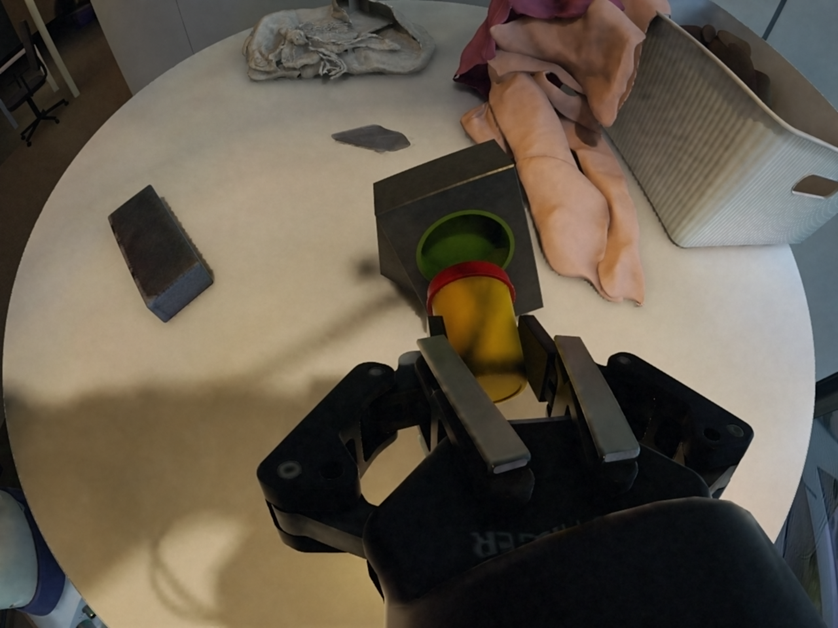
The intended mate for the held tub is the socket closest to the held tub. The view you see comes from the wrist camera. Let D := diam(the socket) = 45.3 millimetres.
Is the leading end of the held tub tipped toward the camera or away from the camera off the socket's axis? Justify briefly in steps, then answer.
Leading end at x=468, y=288
50 mm back along its center line: x=485, y=377
If it were straight, that would be at x=492, y=368
The difference has a component of 6.9 px away from the camera
At about 1.26 px/mm, that's 6.9 / 1.26 = 5.5 mm
Its back end leans asin(5.5 / 50) = 6° that way, so its leading end points toward the camera
Answer: toward

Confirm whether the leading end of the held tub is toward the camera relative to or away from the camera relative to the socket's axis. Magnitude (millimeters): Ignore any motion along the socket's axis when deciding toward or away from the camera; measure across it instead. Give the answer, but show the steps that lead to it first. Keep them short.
Leading end at x=468, y=288, socket at x=466, y=253
Gap along the axis ≈ 8.4 mm
Pushed straight in, it lands at x=465, y=278
Its miss has a component of 23.3 px away from the camera
Scale that way ≈ 1.48 px/mm
Offset = 23.3 / 1.48 = 15.7 mm
Answer: away, 15.7 mm

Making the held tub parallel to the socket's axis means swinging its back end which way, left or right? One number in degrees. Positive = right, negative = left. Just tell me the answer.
5
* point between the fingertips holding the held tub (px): x=480, y=335
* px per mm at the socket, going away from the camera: 1.6
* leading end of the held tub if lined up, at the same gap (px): x=470, y=263
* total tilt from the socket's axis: 8°
